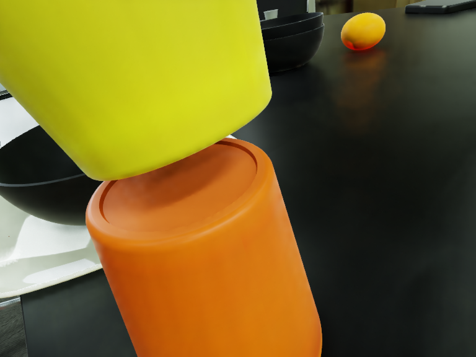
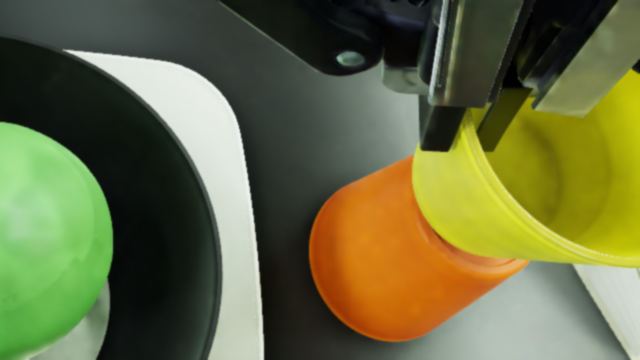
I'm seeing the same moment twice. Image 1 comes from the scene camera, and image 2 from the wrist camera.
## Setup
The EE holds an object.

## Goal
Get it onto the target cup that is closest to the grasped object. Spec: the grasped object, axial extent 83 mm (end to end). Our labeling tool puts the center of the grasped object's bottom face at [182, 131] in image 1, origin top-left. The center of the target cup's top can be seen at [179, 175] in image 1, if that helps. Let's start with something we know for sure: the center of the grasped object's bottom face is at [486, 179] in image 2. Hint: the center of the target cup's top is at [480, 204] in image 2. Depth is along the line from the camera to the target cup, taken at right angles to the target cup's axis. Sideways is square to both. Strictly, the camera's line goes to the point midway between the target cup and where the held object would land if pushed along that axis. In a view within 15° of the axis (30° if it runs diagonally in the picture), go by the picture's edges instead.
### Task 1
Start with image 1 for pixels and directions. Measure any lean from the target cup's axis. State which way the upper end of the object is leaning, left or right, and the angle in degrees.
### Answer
Left, 9 degrees
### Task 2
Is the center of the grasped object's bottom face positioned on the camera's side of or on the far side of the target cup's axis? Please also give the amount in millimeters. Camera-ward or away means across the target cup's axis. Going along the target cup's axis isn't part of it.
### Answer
4.4 mm to the far side
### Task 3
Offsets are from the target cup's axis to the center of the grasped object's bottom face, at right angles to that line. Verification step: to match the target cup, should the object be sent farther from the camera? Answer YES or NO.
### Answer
NO
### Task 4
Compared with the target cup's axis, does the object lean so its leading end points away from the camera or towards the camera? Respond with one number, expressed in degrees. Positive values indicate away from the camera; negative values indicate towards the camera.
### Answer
-9
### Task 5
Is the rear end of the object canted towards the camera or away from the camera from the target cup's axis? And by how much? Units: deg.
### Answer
9° away
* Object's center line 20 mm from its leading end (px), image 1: [148, 62]
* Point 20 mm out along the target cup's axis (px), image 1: [157, 110]
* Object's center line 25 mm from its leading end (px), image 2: [516, 161]
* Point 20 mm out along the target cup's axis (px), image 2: [512, 186]
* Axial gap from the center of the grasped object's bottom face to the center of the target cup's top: 11.1 mm
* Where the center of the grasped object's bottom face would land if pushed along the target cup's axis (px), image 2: [470, 189]
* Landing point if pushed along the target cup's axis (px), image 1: [192, 164]
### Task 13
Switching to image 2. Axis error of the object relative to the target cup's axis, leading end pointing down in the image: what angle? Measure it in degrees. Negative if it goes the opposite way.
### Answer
-1
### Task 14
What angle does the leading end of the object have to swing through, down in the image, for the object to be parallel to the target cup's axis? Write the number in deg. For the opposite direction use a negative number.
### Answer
1
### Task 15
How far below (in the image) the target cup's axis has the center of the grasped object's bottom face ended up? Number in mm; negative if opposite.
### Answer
-6.4
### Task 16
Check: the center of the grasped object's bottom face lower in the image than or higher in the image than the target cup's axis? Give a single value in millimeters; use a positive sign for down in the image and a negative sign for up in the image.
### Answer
-6.4
